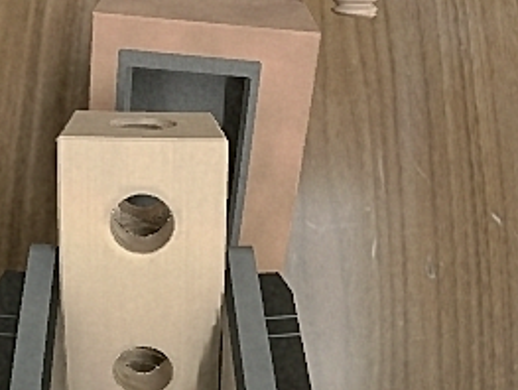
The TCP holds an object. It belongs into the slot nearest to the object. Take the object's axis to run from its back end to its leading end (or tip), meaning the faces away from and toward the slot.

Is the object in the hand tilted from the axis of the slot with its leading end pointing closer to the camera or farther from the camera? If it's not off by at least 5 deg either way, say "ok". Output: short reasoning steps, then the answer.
Leading end at (142, 247)
20 mm back along its center line: (142, 281)
If it were straight, that would be at (133, 302)
The difference has a component of 19.4 px closer to the camera
At about 3.93 px/mm, that's 19.4 / 3.93 = 4.9 mm
Its back end leans asin(4.9 / 20) = 14° that way, so its leading end points farther from the camera
So: farther

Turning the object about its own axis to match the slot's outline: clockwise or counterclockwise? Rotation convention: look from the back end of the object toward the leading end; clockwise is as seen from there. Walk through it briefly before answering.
Across its leading end, its midline runs from (75, 245) to (209, 247)
Matched to the slot, that would run from (75, 241) to (209, 250)
So it's rolled about 3° counterclockwise
So: clockwise

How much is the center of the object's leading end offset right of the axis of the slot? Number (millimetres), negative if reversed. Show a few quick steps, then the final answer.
Leading end at (142, 247), slot at (178, 184)
Gap along the axis ≈ 30.2 mm
Pushed straight in, it lands at (152, 183)
Its miss has a component of 25.8 px left
Scale that way ≈ 3.85 px/mm
Offset = 25.8 / 3.85 = 6.7 mm
So: -6.7

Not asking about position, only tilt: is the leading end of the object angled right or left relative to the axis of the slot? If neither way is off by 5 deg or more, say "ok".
ok

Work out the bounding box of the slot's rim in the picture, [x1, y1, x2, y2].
[116, 65, 251, 284]

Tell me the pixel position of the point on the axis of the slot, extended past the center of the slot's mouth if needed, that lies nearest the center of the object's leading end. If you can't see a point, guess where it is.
(172, 248)
